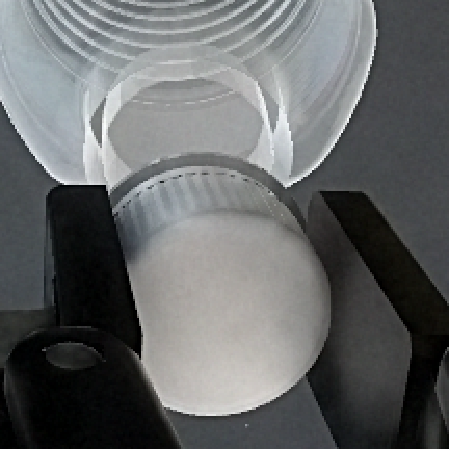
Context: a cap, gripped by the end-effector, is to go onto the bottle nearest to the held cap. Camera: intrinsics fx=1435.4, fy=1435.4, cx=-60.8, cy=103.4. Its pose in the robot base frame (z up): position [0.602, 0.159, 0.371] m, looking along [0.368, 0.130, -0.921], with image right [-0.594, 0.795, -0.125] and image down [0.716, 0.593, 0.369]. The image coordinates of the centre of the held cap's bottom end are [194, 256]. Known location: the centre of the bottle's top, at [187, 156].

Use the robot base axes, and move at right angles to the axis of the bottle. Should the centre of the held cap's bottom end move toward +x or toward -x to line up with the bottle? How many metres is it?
0.004 m -x
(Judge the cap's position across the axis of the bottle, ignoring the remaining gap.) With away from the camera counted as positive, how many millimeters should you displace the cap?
-5 mm
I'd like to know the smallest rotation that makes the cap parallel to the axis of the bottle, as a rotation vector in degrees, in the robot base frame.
[3, 7, 0]
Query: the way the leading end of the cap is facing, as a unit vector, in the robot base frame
[0.12, -0.06, -0.99]
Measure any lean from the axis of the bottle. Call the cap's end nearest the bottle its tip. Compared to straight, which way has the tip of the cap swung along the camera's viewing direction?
Away from the camera
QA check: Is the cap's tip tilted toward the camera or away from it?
The tip is tilted 3° away from the camera.
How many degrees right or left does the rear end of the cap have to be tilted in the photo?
7° left.
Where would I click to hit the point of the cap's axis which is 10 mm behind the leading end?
[208, 292]
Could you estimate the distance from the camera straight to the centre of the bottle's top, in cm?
19.0 cm
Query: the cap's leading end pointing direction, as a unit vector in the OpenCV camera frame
[0.00, -0.31, 0.95]
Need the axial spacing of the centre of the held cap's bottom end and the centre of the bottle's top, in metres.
0.017
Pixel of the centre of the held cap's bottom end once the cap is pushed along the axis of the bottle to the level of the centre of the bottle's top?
[188, 194]
